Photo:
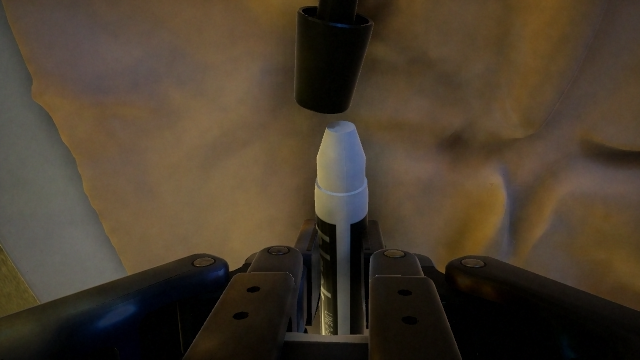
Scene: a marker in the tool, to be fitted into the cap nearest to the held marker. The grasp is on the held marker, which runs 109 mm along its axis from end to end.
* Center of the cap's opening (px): (322, 101)
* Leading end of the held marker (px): (340, 126)
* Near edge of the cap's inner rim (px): (319, 112)
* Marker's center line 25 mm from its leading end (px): (341, 199)
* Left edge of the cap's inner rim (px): (296, 97)
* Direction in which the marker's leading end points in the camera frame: [-0.04, -0.84, -0.54]
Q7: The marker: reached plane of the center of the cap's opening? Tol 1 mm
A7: No
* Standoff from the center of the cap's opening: 5.2 mm
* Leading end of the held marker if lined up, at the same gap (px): (319, 118)
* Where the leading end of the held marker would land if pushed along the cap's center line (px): (344, 109)
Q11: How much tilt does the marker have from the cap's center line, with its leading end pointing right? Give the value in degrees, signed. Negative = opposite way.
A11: -11
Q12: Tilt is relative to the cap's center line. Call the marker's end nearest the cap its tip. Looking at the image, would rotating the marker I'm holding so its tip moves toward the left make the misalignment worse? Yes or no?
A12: Yes
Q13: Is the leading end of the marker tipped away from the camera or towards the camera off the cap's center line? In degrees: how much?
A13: 0°
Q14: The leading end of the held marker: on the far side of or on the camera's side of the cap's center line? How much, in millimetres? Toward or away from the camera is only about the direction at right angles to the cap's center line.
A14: Camera's side, 2.7 mm
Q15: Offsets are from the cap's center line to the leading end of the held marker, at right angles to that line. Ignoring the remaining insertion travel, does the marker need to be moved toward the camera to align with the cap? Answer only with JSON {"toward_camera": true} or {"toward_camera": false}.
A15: {"toward_camera": false}
